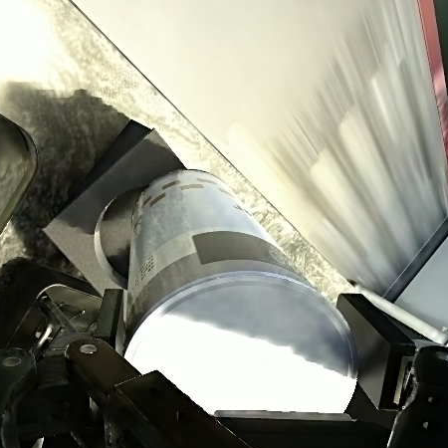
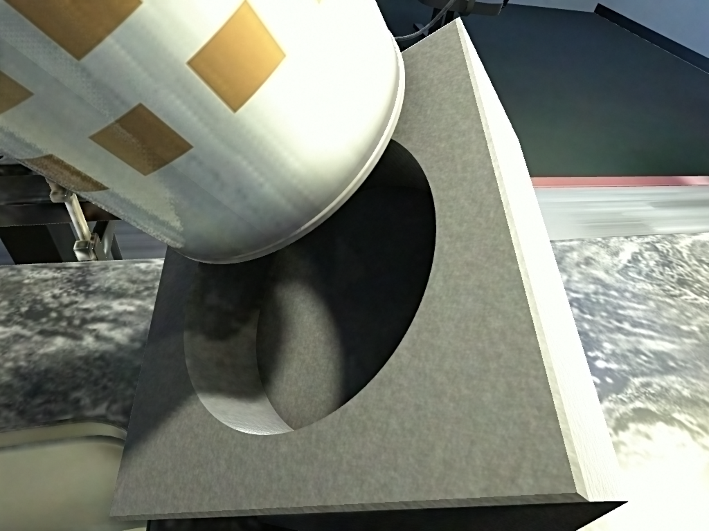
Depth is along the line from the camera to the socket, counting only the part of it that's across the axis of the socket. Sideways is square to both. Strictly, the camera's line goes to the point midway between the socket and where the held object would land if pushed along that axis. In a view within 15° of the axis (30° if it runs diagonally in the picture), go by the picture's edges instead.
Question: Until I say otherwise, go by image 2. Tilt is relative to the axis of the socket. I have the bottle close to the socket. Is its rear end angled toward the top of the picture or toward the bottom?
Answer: Top
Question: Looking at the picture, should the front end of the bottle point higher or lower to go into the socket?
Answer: higher
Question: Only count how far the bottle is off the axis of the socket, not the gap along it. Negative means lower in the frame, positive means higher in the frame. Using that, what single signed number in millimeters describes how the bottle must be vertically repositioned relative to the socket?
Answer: -24.0 mm
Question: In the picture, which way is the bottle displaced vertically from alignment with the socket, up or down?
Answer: Up
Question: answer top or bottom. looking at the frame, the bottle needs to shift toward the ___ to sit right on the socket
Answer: bottom
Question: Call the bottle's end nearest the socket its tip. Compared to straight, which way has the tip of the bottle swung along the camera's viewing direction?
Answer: Away from the camera
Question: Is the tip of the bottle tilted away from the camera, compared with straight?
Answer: Yes
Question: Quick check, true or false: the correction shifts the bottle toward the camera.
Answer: True
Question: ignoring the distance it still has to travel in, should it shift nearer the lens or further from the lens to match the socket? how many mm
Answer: nearer the lens, 18.9 mm
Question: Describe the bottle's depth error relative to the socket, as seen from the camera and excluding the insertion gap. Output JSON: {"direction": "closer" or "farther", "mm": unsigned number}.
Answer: {"direction": "farther", "mm": 18.9}
